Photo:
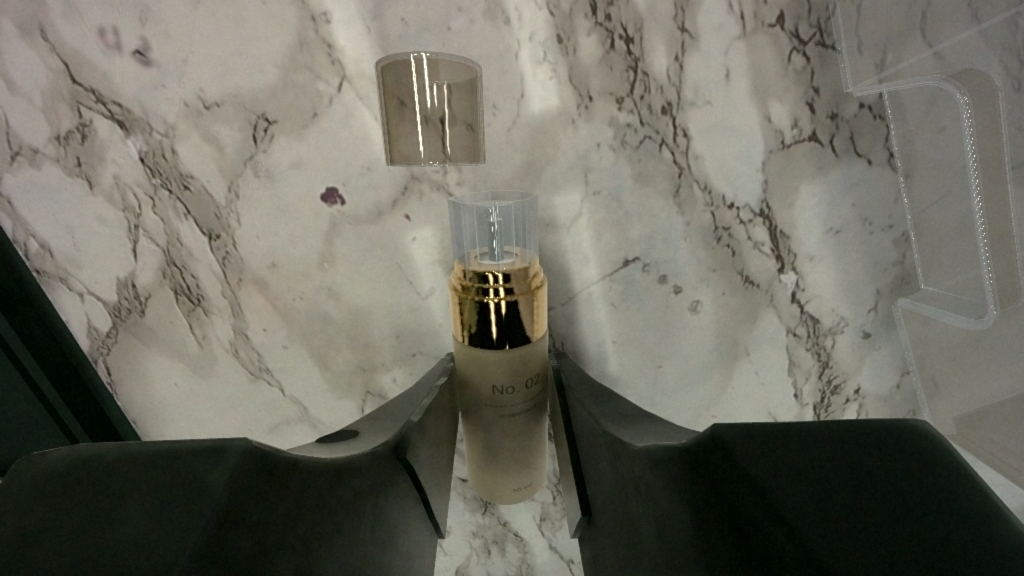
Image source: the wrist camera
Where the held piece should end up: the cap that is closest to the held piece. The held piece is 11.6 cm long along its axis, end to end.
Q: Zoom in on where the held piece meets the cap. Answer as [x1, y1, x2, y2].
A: [290, 110, 710, 530]
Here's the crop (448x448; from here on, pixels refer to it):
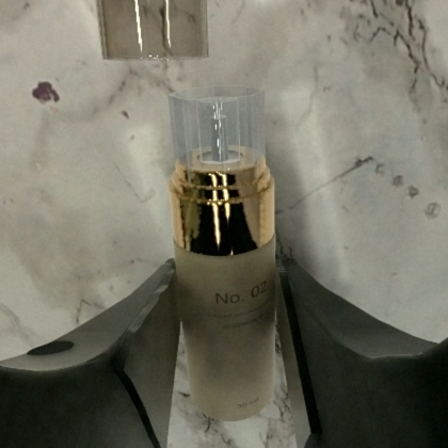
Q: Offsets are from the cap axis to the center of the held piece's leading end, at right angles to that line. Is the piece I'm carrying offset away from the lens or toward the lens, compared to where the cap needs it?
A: It's offset toward the lens.
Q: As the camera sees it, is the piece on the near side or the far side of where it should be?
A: the near side
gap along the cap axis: 10 mm
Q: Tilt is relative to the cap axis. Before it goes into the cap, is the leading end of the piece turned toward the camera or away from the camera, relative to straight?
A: toward
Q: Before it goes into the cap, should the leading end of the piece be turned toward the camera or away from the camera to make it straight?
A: away
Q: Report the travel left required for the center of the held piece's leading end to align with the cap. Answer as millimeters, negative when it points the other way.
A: 17
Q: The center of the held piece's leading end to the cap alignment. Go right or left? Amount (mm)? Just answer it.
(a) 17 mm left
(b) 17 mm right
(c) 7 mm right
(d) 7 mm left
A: a
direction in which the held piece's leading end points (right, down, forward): [-0.03, -0.92, -0.38]
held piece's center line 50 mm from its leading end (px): (224, 242)
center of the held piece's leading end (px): (216, 91)
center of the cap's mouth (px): (156, 59)
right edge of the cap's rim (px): (205, 58)
